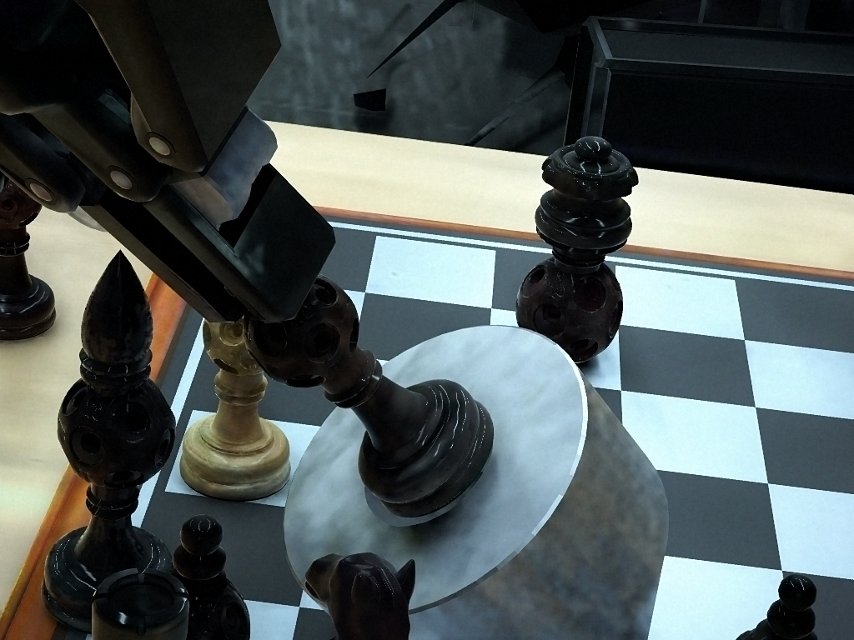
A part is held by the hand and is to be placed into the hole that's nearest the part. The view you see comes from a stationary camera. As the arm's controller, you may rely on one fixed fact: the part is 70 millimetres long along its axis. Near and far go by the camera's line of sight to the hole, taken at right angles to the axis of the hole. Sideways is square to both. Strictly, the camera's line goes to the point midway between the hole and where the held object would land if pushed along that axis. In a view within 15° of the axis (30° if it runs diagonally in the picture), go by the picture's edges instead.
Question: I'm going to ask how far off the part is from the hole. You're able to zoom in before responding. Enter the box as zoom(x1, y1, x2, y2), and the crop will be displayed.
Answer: zoom(250, 270, 600, 620)
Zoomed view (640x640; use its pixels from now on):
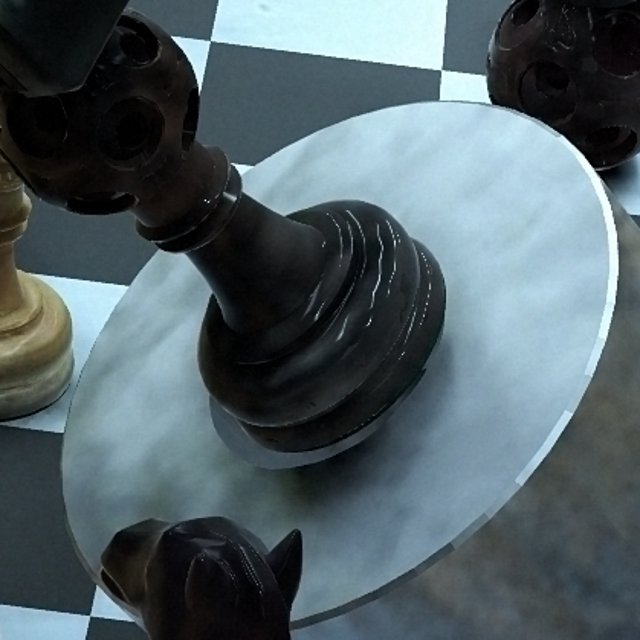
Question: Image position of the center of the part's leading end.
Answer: (344, 348)
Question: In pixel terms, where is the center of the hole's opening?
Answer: (326, 352)
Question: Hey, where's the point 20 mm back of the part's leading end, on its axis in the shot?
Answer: (236, 243)
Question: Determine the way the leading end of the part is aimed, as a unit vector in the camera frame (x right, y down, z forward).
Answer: [0.59, 0.61, 0.54]
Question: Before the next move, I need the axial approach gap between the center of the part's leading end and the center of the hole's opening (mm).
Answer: 5.3
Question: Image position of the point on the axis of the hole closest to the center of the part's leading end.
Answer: (302, 326)
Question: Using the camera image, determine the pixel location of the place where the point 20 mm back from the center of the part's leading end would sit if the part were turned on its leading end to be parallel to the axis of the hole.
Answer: (250, 243)
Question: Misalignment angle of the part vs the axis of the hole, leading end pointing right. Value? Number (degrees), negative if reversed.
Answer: +3
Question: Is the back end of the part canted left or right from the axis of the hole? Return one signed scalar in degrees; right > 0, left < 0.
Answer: -3
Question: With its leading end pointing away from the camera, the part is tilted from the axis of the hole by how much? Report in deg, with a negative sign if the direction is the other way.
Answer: -5
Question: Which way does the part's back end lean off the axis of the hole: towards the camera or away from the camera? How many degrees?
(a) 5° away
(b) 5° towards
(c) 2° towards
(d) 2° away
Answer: a
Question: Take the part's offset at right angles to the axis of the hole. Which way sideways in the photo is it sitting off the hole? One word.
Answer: right
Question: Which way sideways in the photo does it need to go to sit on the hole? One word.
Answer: left
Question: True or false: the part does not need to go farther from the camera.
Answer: False
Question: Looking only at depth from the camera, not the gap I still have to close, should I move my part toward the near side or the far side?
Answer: Toward the far side.
